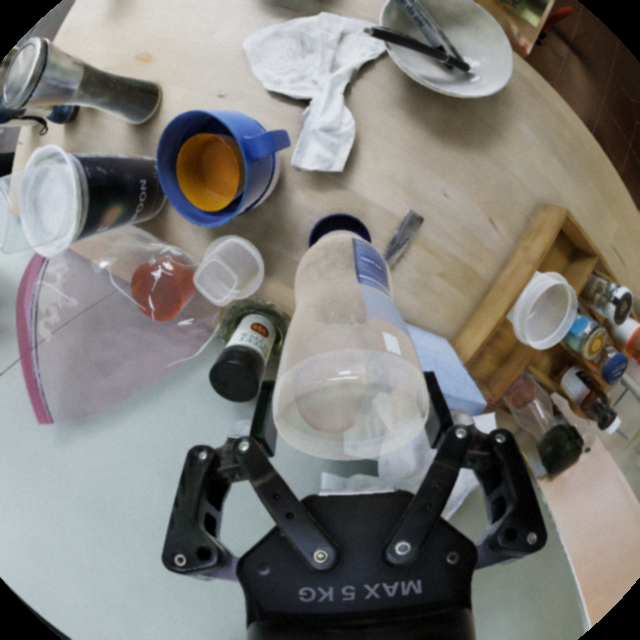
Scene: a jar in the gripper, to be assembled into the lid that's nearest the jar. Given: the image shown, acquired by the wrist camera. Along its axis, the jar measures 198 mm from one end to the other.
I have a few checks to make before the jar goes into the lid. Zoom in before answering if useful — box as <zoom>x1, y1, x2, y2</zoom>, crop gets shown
<zoom>180, 120, 500, 440</zoom>
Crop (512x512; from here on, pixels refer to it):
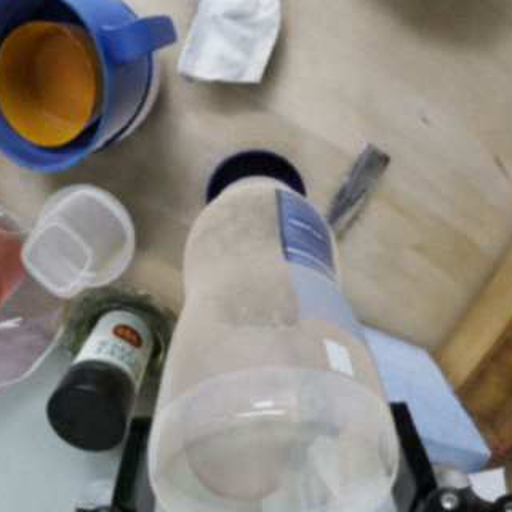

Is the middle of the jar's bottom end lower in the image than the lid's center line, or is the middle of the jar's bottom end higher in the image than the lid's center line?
Lower

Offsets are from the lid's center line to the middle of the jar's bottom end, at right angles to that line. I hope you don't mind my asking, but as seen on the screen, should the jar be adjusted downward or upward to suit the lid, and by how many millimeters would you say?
Upward, 12.2 mm

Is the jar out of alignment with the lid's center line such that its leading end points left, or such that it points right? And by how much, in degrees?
Left, 1°

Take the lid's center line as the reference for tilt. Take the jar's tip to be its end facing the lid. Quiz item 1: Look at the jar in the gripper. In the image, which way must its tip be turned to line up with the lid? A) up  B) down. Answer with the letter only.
B

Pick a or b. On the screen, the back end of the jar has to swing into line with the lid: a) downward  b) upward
b

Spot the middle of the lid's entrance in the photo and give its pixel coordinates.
x=255, y=199

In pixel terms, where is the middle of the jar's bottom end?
x=257, y=220

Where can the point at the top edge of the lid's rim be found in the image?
x=256, y=152

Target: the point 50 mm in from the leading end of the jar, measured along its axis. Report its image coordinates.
x=261, y=258

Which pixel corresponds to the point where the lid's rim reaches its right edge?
x=303, y=201

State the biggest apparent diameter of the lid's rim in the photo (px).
94 px

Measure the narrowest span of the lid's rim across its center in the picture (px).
91 px

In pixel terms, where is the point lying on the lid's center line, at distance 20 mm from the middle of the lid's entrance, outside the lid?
x=256, y=205

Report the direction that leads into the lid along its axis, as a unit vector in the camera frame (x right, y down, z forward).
[0.05, -0.44, 0.90]

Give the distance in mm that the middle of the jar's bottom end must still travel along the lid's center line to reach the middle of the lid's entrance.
Hard to tell when looking along the axis: roughly 0 to 23 mm. A look from the side would help.

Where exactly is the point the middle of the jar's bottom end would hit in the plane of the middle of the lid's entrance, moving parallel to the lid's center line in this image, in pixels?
x=257, y=217

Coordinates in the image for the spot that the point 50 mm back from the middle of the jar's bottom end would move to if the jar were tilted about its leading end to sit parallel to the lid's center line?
x=260, y=241
